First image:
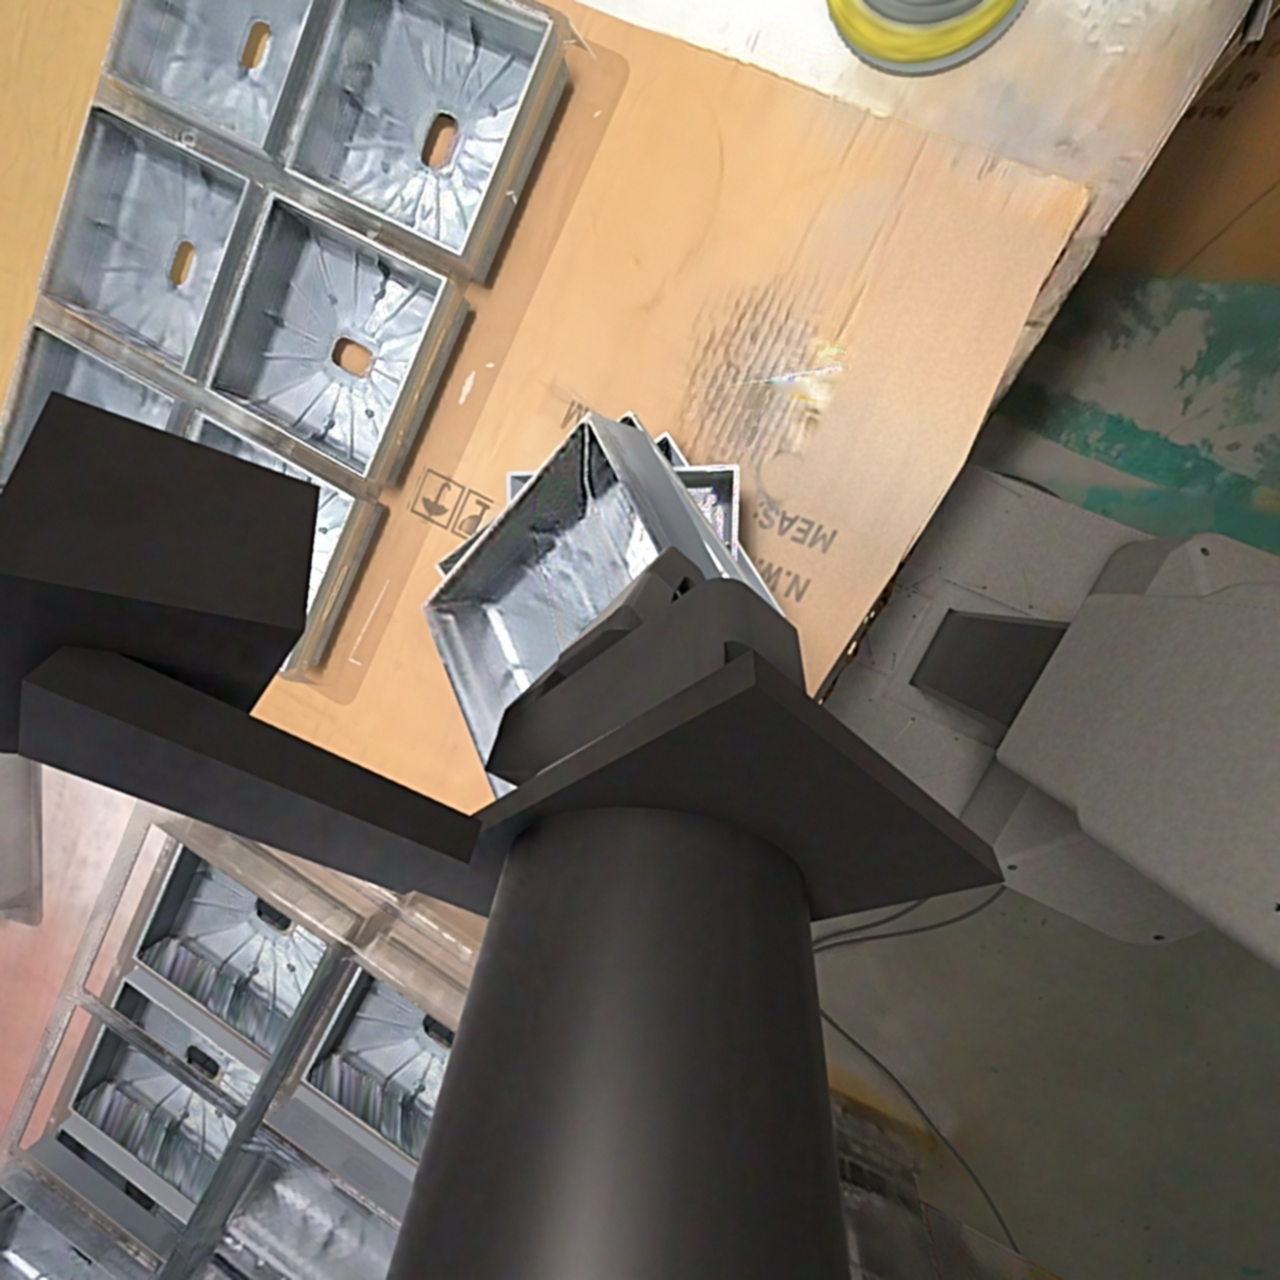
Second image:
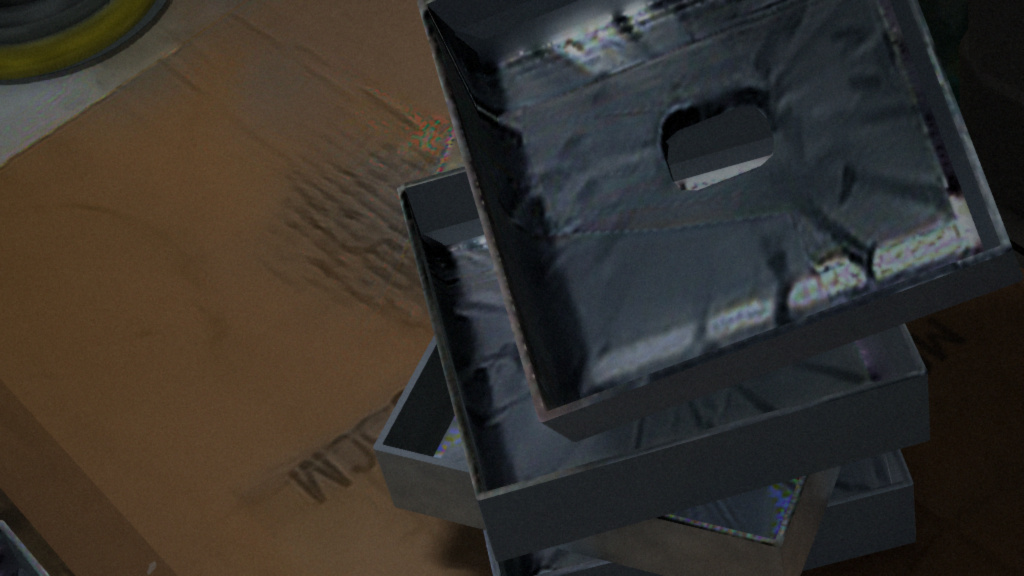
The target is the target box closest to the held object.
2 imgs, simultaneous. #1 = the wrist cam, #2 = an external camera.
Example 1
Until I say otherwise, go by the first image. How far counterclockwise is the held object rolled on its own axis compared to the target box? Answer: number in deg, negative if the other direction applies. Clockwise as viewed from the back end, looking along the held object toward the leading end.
-3
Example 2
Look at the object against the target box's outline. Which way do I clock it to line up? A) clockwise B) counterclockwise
B
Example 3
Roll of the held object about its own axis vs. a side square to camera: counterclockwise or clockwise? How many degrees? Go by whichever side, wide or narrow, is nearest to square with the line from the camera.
counterclockwise, 20°
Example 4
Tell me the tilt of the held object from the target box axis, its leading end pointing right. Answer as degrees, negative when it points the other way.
28
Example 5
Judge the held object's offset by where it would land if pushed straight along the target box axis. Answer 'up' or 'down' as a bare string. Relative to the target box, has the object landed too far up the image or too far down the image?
down
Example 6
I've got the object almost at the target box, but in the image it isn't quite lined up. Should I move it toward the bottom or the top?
top
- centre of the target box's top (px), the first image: [600, 596]
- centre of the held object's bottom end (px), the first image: [606, 656]
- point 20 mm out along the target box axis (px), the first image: [590, 597]
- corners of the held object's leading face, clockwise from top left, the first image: [645, 430], [812, 741], [573, 843], [476, 603]
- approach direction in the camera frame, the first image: [0.17, -0.10, 0.98]
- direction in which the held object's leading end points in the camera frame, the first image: [0.61, -0.08, 0.79]
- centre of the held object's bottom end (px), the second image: [721, 152]
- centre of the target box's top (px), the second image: [644, 273]
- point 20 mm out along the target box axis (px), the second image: [635, 227]
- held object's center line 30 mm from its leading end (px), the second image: [695, 119]
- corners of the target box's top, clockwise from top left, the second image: [394, 184], [789, 75], [930, 374], [475, 502]
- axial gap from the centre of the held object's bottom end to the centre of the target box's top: 4.4 cm
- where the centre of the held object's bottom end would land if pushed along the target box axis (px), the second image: [735, 256]
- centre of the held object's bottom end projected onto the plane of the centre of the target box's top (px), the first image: [625, 645]
